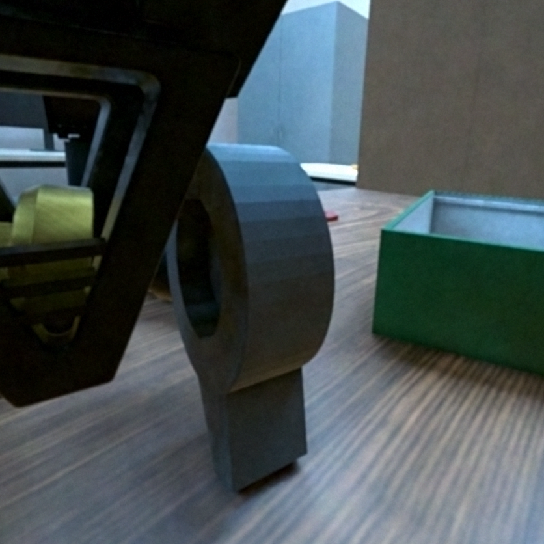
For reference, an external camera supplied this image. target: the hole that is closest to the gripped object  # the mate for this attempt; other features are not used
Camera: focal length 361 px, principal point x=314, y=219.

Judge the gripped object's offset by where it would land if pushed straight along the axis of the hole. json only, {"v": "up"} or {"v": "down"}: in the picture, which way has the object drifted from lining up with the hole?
{"v": "up"}
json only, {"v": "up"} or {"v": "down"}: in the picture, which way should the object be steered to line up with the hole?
{"v": "down"}
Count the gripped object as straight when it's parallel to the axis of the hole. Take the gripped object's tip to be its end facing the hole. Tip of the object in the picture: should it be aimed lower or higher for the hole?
higher
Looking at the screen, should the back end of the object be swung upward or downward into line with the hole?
downward
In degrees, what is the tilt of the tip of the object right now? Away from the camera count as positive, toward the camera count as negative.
+2.2°
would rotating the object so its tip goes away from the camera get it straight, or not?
no
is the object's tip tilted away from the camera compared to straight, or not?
yes
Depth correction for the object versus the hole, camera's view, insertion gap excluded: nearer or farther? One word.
farther
